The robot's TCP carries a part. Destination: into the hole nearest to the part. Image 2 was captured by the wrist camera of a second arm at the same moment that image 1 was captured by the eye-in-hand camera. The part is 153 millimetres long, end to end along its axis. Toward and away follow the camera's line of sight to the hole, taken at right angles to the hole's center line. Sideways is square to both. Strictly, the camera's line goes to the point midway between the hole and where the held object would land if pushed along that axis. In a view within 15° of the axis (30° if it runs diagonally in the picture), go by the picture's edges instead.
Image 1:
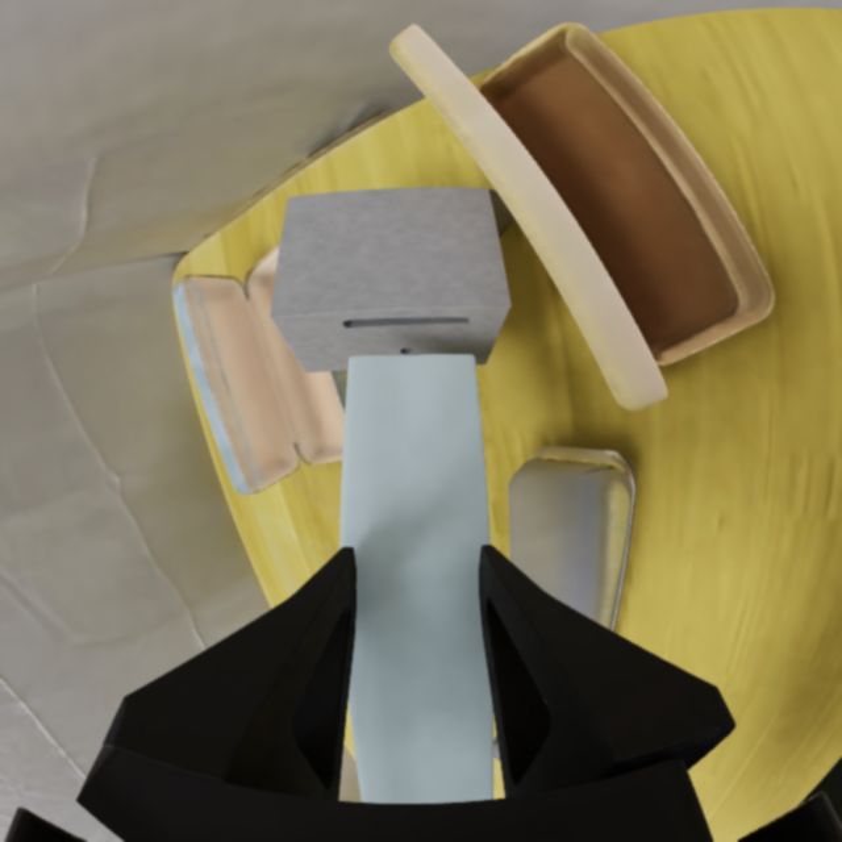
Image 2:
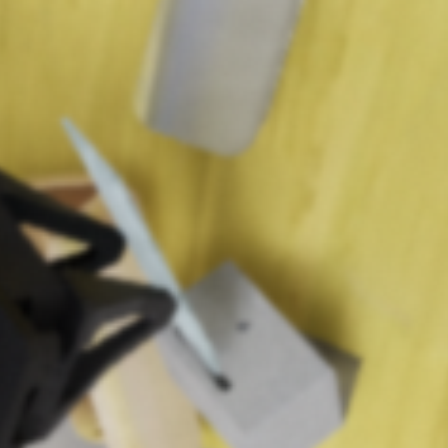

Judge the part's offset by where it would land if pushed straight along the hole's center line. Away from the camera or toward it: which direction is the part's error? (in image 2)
Away from the camera.

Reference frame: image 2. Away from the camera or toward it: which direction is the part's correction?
Toward the camera.

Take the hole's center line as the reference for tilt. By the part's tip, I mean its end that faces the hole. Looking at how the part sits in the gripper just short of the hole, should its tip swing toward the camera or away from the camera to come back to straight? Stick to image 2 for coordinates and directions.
Its tip should swing 3° toward the camera.

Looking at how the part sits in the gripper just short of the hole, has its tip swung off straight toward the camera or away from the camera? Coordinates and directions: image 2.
Its tip has swung 3° away from the camera.

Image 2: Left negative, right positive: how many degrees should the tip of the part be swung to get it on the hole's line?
-5°
